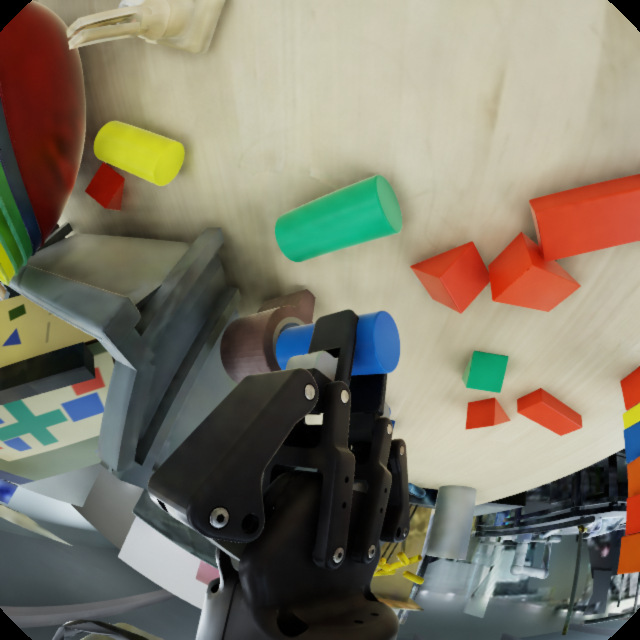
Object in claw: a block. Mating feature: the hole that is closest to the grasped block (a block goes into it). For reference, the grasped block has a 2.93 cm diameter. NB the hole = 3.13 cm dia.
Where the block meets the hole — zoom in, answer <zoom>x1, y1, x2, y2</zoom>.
<zoom>180, 220, 400, 440</zoom>
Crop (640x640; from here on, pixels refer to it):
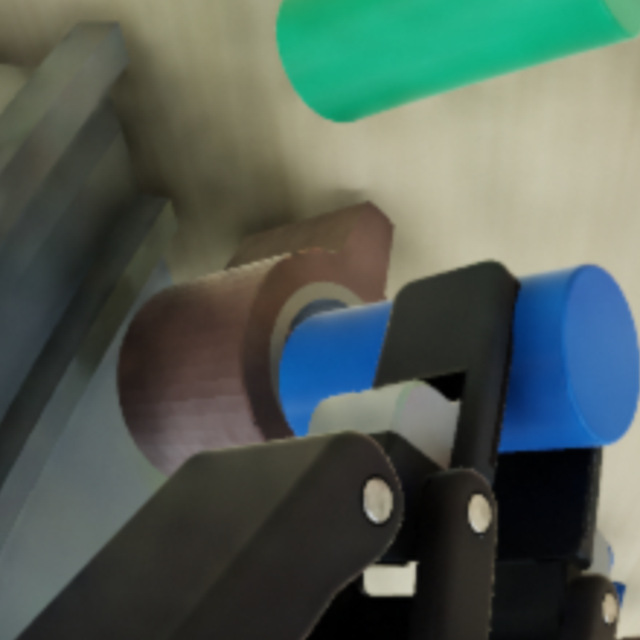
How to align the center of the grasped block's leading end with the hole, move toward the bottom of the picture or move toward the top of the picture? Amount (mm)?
3.7 mm up
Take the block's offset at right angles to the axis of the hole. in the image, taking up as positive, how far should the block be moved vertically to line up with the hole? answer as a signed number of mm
+3.7 mm
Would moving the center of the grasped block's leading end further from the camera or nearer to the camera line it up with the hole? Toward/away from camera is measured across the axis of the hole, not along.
Further
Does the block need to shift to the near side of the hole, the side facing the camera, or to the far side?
far
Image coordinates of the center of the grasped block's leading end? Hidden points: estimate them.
(330, 385)
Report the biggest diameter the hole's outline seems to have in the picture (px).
140
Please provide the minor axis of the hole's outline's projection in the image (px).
95
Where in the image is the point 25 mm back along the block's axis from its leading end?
(429, 374)
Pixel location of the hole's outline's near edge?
(283, 372)
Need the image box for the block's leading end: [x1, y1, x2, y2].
[277, 313, 378, 458]
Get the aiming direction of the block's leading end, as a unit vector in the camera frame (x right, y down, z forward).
[-0.78, 0.15, 0.61]
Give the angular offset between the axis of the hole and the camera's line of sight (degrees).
47
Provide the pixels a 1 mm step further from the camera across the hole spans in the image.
3.1
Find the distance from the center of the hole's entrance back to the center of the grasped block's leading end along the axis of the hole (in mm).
12.7
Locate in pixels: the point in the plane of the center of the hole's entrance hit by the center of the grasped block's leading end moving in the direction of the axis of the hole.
(287, 390)
